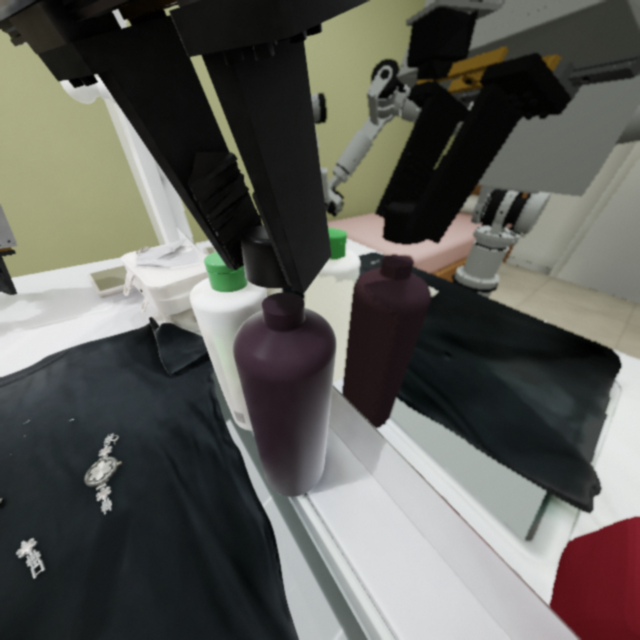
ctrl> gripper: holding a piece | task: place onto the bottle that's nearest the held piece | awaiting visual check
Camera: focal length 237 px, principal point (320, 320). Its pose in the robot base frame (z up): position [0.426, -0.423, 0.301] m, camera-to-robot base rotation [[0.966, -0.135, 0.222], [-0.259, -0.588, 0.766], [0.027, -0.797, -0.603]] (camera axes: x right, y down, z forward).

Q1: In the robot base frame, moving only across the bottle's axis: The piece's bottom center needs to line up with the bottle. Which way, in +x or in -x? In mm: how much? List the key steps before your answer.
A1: Move right ≈ 2.2 mm, along [1.00, -0.09, 0.00]
Move away from the camera ≈ 0.2 mm, along [0.09, 1.00, 0.00]
x: 2.2 × 1.0 + 0.2 × 0.09 = 2.2 mm
So: +x, 2.2 mm

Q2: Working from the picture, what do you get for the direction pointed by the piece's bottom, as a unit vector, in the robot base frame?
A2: [-0.04, -0.05, -1.00]

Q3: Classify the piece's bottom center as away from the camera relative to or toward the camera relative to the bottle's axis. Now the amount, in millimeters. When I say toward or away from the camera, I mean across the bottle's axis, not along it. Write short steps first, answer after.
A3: Bottom at (277, 275), bottle at (283, 303)
Gap along the axis ≈ 18.9 mm
Pushed straight on, it lands at (279, 303)
Its miss has a component of 0.2 px toward the camera
Scale that way ≈ 0.89 px/mm
Offset = 0.2 / 0.89 = 0.2 mm
So: Toward, 0.2 mm

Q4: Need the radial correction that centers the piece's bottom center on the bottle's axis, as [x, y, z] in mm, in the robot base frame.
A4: [2.3, 0.0, 0.0]
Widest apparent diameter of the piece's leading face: 62 px
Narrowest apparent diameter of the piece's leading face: 25 px
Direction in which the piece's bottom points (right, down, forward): [-0.05, 0.83, 0.56]
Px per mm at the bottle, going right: 1.7
